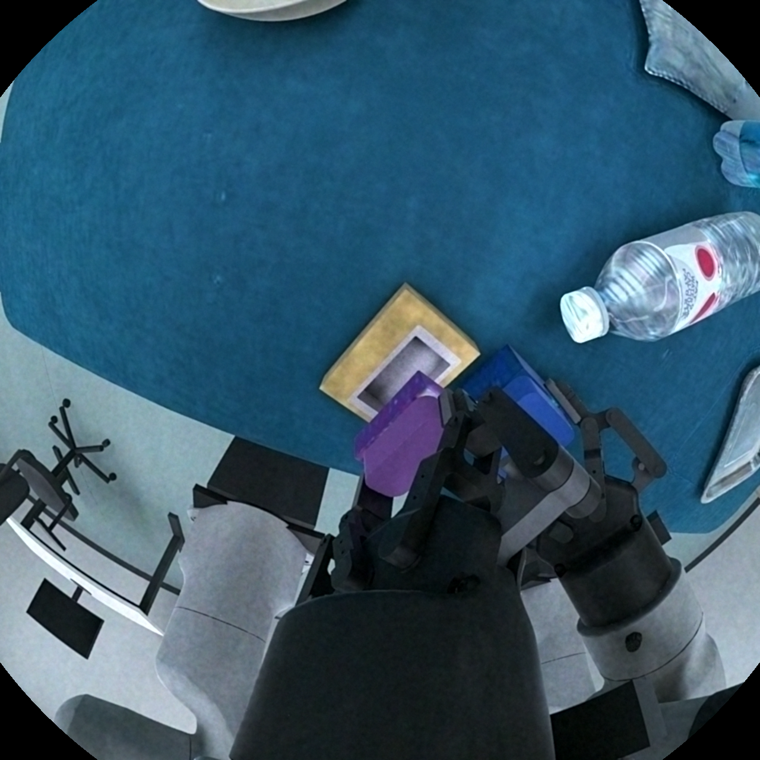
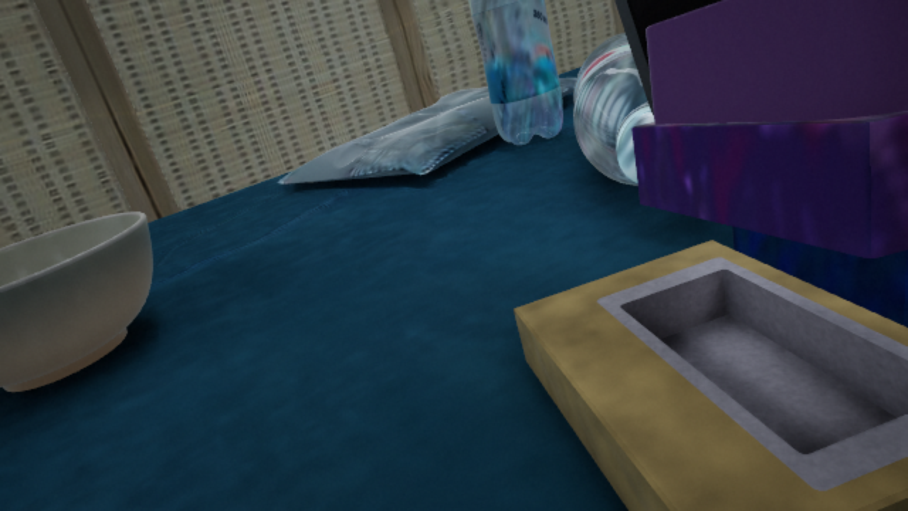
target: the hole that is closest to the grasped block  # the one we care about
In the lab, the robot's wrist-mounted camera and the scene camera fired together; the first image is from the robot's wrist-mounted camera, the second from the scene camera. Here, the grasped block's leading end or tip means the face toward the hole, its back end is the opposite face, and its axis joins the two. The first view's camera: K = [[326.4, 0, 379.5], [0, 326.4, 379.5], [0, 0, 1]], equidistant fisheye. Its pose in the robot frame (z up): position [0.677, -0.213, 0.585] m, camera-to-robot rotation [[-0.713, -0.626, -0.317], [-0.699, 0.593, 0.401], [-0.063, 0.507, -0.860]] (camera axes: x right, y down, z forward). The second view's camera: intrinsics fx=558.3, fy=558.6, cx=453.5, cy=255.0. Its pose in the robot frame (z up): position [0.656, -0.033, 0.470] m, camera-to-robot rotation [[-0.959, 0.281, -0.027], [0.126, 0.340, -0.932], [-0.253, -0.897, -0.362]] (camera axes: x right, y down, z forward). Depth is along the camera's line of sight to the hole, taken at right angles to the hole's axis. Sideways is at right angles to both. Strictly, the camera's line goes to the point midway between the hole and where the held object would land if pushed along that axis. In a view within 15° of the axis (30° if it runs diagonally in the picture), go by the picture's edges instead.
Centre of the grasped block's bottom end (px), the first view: (403, 418)
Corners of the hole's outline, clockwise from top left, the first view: (415, 335), (451, 364), (390, 421), (356, 397)
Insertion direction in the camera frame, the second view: [0.25, 0.90, 0.36]
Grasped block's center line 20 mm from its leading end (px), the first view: (408, 439)
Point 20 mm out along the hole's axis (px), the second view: (748, 257)
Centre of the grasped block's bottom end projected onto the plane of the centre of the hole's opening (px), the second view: (798, 341)
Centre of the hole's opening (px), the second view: (754, 338)
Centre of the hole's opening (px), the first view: (402, 381)
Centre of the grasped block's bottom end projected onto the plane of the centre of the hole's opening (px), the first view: (403, 391)

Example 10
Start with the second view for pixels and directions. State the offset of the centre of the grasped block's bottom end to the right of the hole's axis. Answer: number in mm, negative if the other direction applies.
8.4

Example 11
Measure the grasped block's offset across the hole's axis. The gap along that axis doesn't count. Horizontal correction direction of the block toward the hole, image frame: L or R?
L
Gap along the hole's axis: 30.9 mm
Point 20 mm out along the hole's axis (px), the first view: (402, 397)
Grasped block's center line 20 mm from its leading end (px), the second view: (790, 100)

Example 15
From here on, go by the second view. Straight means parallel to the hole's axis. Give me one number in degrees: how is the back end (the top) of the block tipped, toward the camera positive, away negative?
-8°

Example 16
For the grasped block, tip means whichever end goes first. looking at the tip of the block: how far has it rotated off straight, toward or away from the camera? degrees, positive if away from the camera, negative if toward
-8°
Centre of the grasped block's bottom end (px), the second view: (794, 206)

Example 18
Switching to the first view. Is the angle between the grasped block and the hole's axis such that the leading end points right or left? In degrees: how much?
8 degrees left

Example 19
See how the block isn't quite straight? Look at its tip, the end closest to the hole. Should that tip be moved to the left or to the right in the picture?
Right
